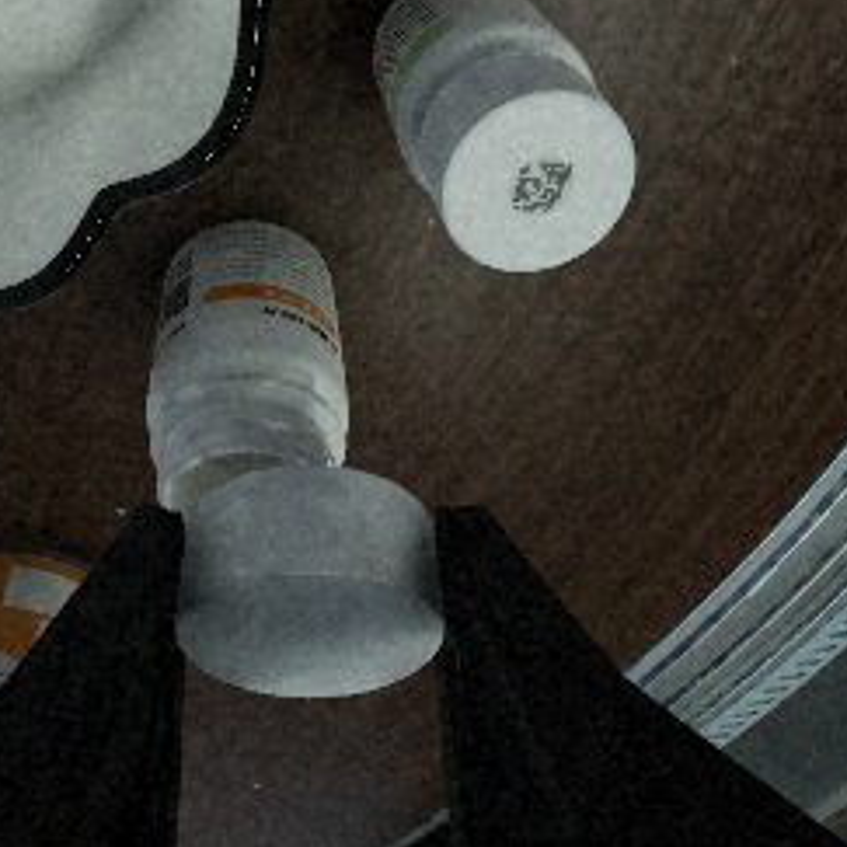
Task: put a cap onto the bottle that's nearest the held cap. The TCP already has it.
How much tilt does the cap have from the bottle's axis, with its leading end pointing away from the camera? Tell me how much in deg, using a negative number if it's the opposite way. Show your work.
If it were straight, the cap would be seen about 53° from end-on
It's seen about 54° from end-on
Its tail end leans 54 - 53 = 1° farther from the camera, so its leading end points closer to the camera
So: -1
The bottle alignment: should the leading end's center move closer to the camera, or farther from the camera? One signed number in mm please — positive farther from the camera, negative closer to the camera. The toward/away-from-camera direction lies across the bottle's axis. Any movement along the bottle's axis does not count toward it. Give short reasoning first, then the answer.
Leading end at (309, 541), bottle at (247, 504)
Gap along the axis ≈ 16.8 mm
Pushed straight on, it lands at (302, 443)
Its miss has a component of 59.0 px closer to the camera
Scale that way ≈ 4.59 px/mm
Offset = 59.0 / 4.59 = 12.9 mm
So: 12.9
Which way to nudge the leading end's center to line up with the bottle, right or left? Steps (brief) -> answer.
Leading end at (309, 541), bottle at (247, 504)
Gap along the axis ≈ 16.8 mm
Pushed straight on, it lands at (302, 443)
Its miss has a component of 57.1 px right
Scale that way ≈ 7.22 px/mm
Offset = 57.1 / 7.22 = 7.9 mm
So: left
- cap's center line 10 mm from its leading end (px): (309, 609)
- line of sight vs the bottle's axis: 51°
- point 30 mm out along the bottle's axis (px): (249, 684)
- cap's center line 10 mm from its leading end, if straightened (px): (314, 609)
